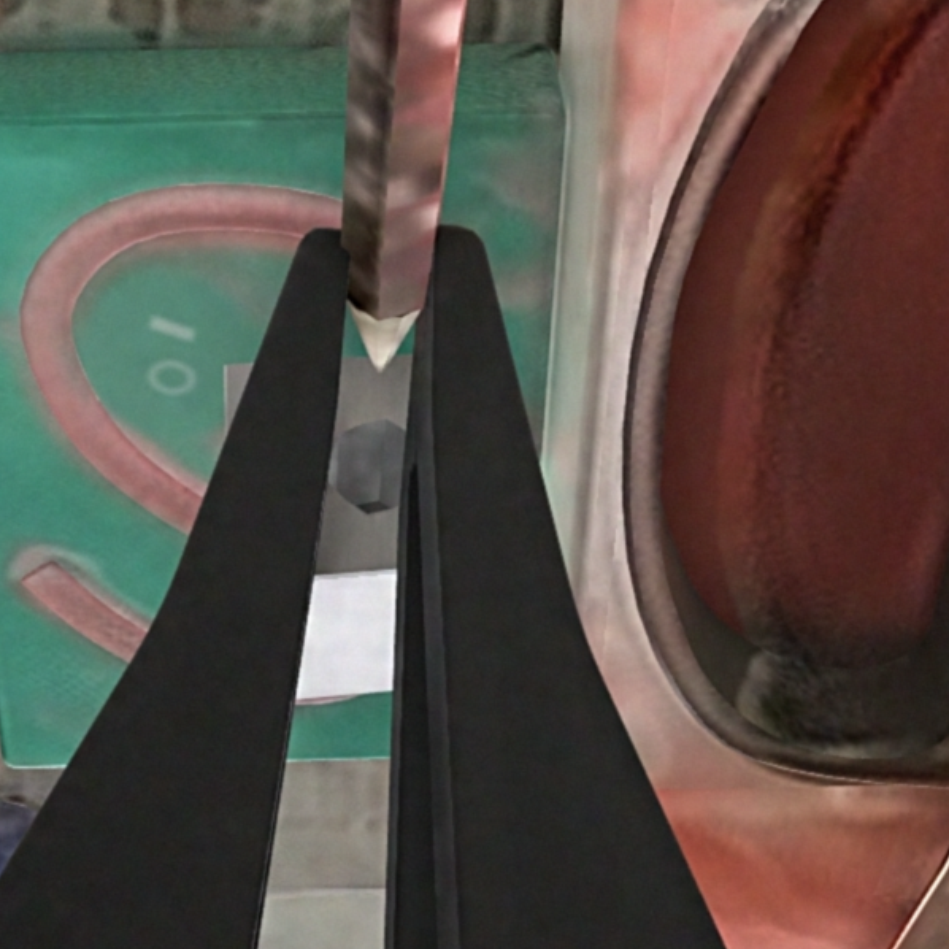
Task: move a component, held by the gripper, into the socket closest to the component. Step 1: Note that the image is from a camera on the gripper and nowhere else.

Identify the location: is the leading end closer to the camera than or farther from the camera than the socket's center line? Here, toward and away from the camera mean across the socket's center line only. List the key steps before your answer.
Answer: Leading end at (380, 368), socket at (377, 465)
Gap along the axis ≈ 14.2 mm
Pushed straight in, it lands at (373, 439)
Its miss has a component of 26.3 px farther from the camera
Scale that way ≈ 10.53 px/mm
Offset = 26.3 / 10.53 = 2.5 mm
So: farther
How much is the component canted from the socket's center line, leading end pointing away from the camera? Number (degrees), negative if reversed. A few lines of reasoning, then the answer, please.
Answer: If it were straight, the component would be seen about 26° from end-on
It's seen about 34° from end-on
Its back end leans 34 - 26 = 8° farther from the camera, so its leading end points closer to the camera
So: -8
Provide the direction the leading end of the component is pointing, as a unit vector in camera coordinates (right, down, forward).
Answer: [-0.11, 0.65, 0.75]
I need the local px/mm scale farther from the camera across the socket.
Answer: 10.6
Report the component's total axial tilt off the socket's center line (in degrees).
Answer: 7°
